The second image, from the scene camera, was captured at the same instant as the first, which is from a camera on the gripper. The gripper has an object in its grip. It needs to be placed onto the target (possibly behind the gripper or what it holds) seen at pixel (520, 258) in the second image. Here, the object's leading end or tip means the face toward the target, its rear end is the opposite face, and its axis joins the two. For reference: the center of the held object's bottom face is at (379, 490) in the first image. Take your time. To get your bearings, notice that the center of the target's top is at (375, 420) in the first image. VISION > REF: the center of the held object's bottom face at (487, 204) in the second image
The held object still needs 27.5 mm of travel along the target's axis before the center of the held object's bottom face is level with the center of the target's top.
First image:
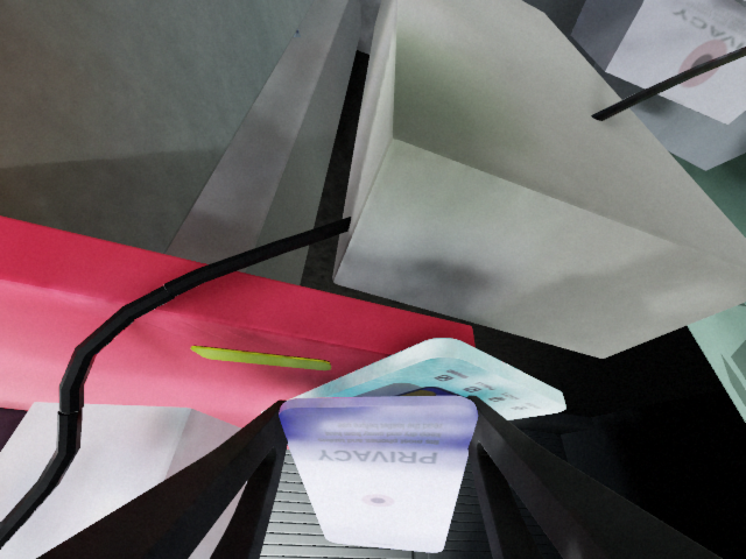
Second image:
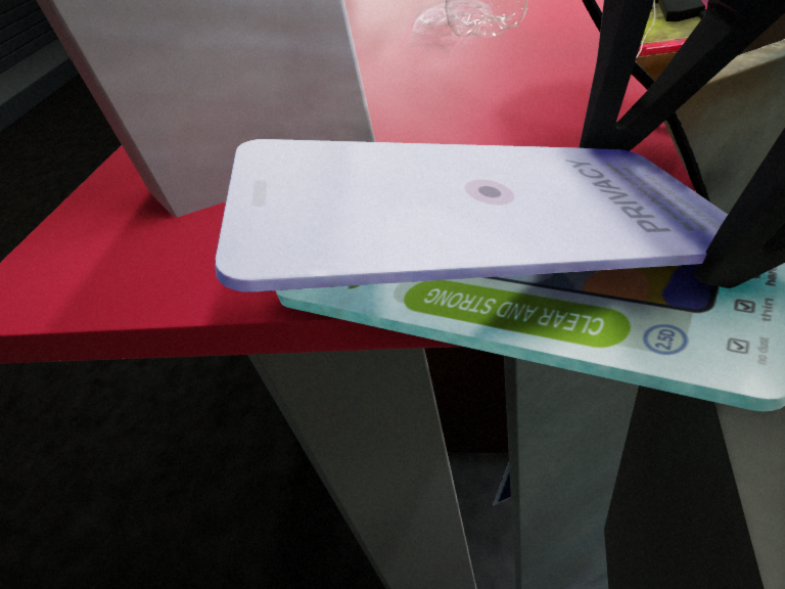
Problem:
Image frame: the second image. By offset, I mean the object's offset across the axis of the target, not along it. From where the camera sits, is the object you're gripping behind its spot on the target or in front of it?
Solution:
In front
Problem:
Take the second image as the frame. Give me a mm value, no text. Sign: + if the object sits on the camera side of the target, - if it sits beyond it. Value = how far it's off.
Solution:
6.7
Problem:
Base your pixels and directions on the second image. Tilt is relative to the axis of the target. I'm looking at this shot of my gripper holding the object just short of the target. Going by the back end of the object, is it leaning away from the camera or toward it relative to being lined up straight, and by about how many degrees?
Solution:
Away from the camera, 6°
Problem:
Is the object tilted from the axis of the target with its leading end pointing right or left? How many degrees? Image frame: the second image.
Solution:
18° left
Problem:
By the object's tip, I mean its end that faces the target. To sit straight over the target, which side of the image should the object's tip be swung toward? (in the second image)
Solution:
Right
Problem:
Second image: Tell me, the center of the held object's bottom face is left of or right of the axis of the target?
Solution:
left
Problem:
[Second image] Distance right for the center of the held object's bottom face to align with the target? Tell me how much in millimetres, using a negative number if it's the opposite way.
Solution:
9.2
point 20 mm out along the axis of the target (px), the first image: (372, 469)
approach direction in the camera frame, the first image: [0.06, -0.81, 0.58]
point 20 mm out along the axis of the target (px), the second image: (519, 209)
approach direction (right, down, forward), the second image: [0.18, 0.71, 0.68]
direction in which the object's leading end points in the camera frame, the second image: [-0.13, 0.76, 0.64]
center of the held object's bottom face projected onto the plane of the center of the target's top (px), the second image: (492, 273)
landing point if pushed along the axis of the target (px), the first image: (381, 424)
